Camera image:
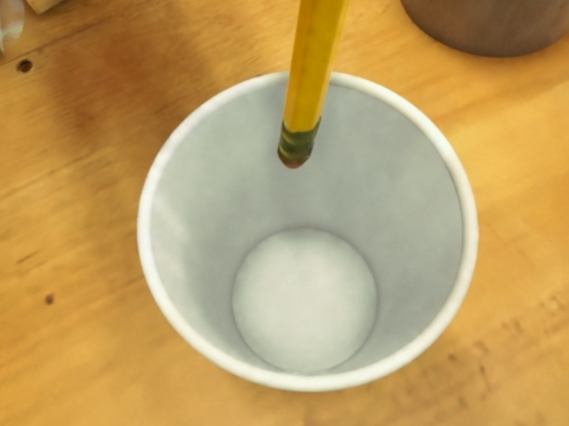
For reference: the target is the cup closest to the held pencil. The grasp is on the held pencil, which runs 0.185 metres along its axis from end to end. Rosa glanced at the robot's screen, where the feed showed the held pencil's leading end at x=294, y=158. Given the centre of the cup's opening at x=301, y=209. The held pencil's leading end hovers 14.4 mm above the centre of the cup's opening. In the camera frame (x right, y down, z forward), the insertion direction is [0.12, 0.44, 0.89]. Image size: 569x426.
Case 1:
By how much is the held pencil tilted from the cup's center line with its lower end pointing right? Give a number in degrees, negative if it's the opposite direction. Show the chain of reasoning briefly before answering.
Lower end at x=294, y=158
50 mm back along its center line: x=322, y=23
If it were straight, that would be at x=288, y=30
The difference has a component of 34.5 px right
At about 5.92 px/mm, that's 34.5 / 5.92 = 5.8 mm
Its tail end leans asin(5.8 / 50) = 7° that way, so its lower end points left
So: -7

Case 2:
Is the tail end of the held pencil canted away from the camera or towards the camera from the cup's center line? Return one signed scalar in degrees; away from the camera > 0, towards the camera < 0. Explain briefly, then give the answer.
Lower end at x=294, y=158
50 mm back along its center line: x=322, y=23
If it were straight, that would be at x=288, y=30
The difference has a component of 5.7 px away from the camera
At about 4.7 px/mm, that's 5.7 / 4.7 = 1.2 mm
Its tail end leans asin(1.2 / 50) = 1° that way, so its lower end points towards the camera
So: 1

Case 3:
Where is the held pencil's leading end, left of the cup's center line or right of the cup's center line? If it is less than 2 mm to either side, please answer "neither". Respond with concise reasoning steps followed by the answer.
Lower end at x=294, y=158, cup at x=301, y=209
Gap along the axis ≈ 14.4 mm
Pushed straight in, it lands at x=295, y=181
Its miss has a component of 4.8 px left
Scale that way ≈ 3.8 px/mm
Offset = 4.8 / 3.8 = 1.3 mm
So: neither

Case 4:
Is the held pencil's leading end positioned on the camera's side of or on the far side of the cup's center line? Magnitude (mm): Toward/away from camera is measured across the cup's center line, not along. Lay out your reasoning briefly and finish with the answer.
Lower end at x=294, y=158, cup at x=301, y=209
Gap along the axis ≈ 14.4 mm
Pushed straight in, it lands at x=295, y=181
Its miss has a component of 27.8 px away from the camera
Scale that way ≈ 3.5 px/mm
Offset = 27.8 / 3.5 = 7.9 mm
So: 7.9 mm to the far side
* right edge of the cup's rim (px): x=466, y=204
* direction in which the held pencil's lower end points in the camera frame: [0.00, 0.46, 0.89]
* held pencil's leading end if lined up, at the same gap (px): x=300, y=187
